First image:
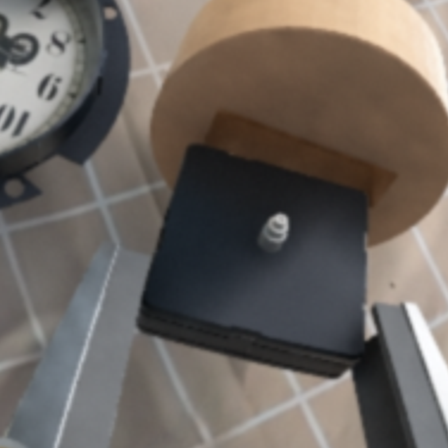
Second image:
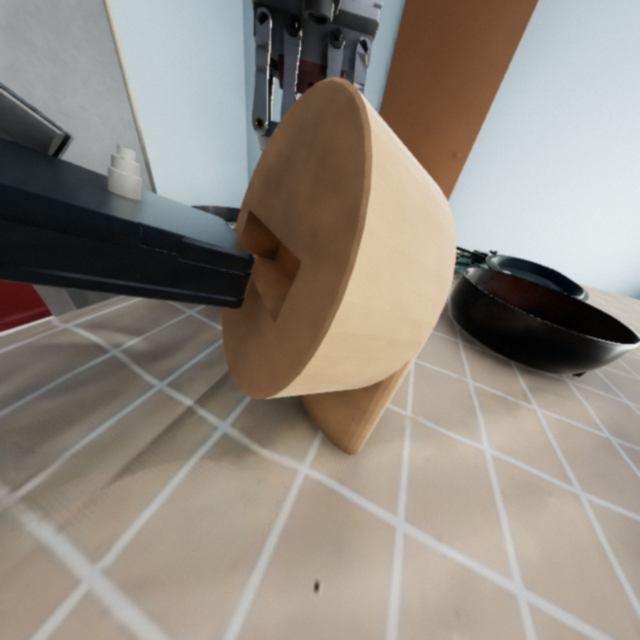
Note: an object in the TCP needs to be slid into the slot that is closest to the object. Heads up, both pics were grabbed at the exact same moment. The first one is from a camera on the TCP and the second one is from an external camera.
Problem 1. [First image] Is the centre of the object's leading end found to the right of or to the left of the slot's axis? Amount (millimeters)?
left, 6.9 mm
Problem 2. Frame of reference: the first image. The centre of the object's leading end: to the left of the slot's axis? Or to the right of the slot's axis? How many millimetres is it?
left, 6.9 mm
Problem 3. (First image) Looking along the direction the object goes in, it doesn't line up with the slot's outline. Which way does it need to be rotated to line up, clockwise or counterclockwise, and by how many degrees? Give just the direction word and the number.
clockwise 4.2
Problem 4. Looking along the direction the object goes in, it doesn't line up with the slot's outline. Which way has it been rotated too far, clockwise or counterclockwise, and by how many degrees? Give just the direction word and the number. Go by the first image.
counterclockwise 4.2
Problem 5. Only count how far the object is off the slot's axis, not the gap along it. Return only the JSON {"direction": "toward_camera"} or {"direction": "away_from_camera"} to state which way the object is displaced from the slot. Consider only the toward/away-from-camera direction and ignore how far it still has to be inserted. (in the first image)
{"direction": "away_from_camera"}
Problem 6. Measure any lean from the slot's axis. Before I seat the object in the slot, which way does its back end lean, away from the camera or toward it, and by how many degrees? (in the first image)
Away from the camera, by 1.8 degrees.
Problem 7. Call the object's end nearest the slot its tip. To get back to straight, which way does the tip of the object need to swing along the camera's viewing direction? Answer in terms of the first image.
Away from the camera
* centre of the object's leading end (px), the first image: (274, 181)
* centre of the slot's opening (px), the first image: (300, 161)
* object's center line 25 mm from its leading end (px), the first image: (263, 248)
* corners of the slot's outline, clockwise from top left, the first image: (218, 107), (399, 174), (373, 208), (201, 147)
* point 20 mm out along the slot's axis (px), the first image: (293, 210)
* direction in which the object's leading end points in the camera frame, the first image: [0.14, -0.65, 0.75]
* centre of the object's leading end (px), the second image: (231, 254)
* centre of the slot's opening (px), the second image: (259, 253)
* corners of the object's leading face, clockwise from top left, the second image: (224, 218), (259, 257), (244, 310), (217, 252)
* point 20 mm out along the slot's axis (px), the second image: (191, 230)
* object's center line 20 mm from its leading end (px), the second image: (160, 234)
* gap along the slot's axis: 6.9 mm
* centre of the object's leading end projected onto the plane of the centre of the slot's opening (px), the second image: (251, 259)
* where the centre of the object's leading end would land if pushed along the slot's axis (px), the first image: (277, 165)
